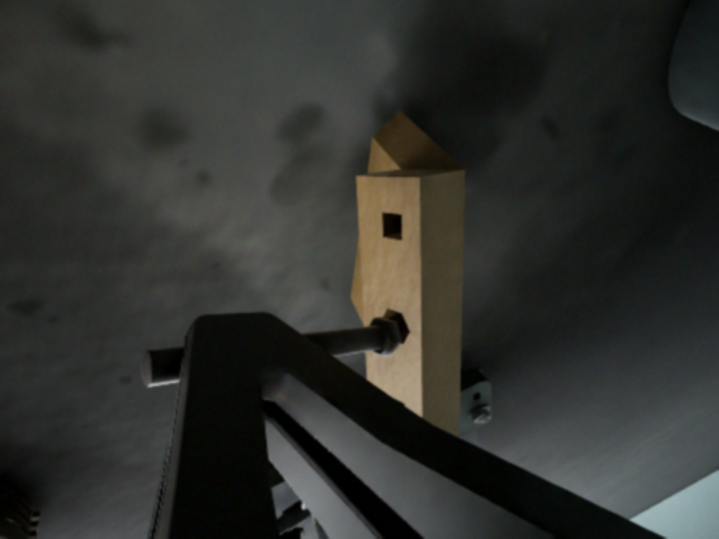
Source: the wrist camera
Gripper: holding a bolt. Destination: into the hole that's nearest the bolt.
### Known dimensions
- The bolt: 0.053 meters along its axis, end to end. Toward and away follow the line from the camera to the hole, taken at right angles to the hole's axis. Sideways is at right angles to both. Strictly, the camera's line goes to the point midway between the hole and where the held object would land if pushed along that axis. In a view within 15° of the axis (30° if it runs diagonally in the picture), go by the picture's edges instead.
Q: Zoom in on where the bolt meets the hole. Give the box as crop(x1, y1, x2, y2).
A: crop(290, 230, 510, 450)
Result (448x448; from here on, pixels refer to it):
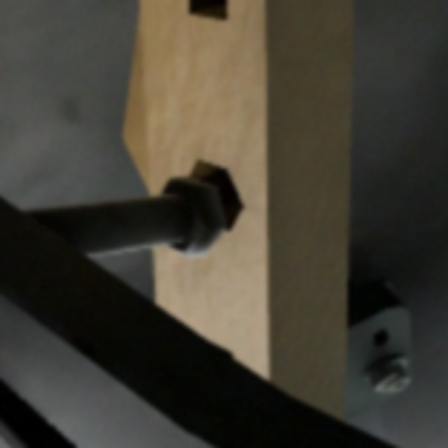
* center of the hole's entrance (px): (213, 195)
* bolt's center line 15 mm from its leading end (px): (101, 227)
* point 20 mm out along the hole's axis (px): (101, 251)
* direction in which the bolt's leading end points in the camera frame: [0.74, 0.02, 0.68]
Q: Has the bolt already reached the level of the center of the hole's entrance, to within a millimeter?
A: no
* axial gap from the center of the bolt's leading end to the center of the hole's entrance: 11.5 mm
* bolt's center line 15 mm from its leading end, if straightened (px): (104, 263)
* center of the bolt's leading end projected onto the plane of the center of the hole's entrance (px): (263, 183)
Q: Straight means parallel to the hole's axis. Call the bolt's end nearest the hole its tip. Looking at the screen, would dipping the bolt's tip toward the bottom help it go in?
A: No
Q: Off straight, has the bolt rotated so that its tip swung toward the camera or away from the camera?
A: Away from the camera
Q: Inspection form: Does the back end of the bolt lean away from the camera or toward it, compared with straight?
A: The back end leans 6.7° toward the camera.
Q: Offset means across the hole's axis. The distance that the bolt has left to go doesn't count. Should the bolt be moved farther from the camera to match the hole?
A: Yes
